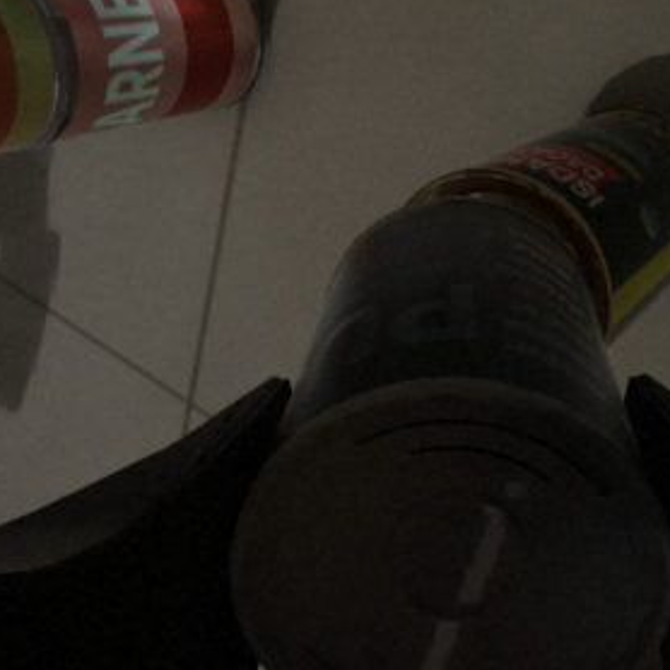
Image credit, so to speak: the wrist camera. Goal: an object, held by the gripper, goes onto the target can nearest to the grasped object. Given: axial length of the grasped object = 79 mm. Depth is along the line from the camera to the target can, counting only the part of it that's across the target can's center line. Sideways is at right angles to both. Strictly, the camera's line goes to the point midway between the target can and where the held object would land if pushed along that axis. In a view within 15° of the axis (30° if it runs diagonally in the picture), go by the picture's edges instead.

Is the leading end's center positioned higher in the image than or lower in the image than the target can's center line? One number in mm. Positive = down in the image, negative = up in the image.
2.1
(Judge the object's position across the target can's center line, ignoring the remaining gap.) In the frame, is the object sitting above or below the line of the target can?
Below
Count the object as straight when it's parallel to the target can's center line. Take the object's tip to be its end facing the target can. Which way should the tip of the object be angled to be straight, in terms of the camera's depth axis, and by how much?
Toward the camera, 22°
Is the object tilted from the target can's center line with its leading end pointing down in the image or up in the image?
up
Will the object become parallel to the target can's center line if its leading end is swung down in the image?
yes
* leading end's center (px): x=458, y=326
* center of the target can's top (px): x=489, y=293
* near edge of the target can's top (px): x=583, y=227
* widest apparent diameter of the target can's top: 252 px
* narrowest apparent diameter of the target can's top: 209 px
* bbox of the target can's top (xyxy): [384, 169, 606, 407]
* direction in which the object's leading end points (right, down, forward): [0.02, -0.35, 0.94]
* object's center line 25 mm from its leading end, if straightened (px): x=390, y=374
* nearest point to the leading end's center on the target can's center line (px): x=456, y=315
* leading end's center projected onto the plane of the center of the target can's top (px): x=491, y=304
